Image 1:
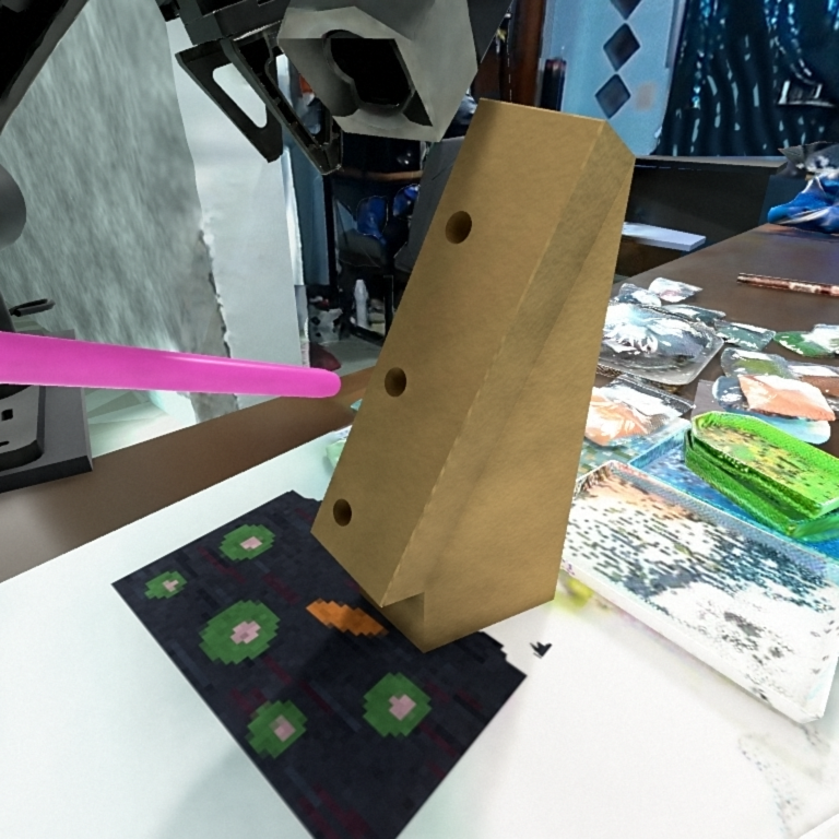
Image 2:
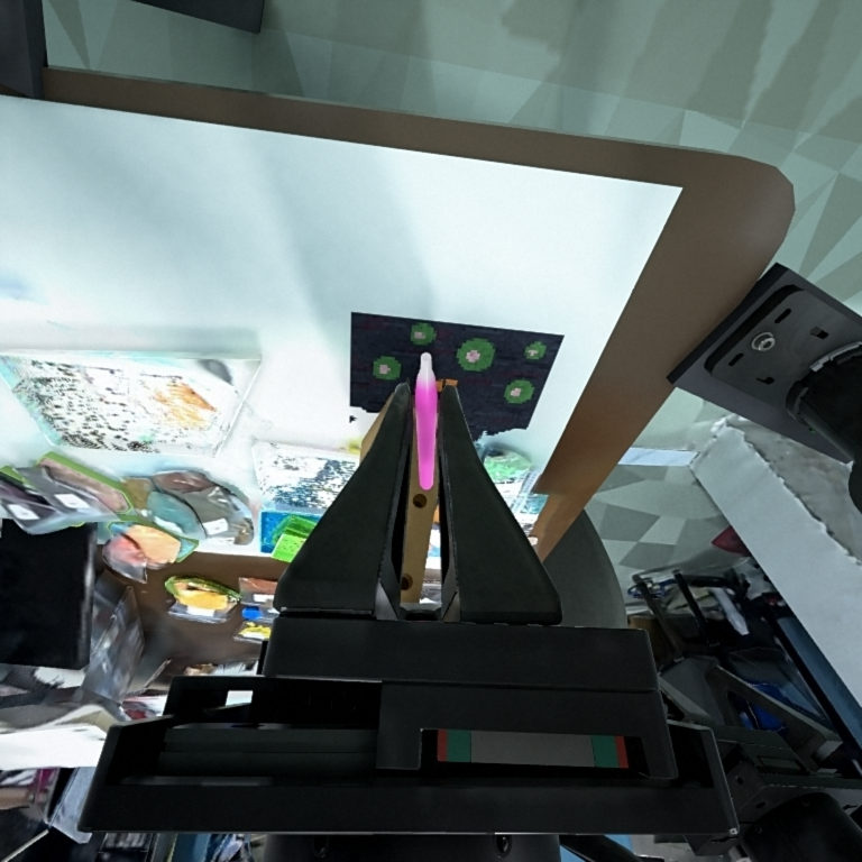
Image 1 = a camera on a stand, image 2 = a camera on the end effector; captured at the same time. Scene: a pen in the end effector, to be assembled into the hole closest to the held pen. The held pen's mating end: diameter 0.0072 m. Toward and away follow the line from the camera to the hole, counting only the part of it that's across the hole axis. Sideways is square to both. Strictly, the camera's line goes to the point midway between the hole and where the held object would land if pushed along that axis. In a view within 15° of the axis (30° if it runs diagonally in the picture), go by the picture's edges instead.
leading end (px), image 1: [331, 384]
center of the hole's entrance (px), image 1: [395, 382]
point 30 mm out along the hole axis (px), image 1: [314, 373]
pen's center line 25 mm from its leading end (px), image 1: [258, 378]
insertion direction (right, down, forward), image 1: [0.64, 0.02, 0.77]
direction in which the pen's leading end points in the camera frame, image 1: [0.49, -0.01, 0.87]
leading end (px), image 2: [426, 484]
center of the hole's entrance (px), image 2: [419, 500]
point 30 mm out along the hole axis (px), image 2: [428, 485]
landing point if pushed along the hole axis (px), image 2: [419, 496]
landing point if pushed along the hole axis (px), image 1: [393, 390]
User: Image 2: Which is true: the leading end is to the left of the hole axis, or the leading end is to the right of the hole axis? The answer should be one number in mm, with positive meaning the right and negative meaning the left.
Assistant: -1.4
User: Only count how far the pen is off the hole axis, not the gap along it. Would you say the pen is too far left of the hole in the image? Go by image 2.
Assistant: Yes
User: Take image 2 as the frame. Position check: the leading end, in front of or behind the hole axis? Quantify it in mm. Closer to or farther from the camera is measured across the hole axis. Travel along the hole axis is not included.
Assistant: behind, 2.0 mm
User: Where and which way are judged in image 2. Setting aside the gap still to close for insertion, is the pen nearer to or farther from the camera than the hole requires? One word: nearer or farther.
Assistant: farther
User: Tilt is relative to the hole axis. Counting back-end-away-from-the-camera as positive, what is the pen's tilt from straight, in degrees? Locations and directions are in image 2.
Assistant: -6 degrees
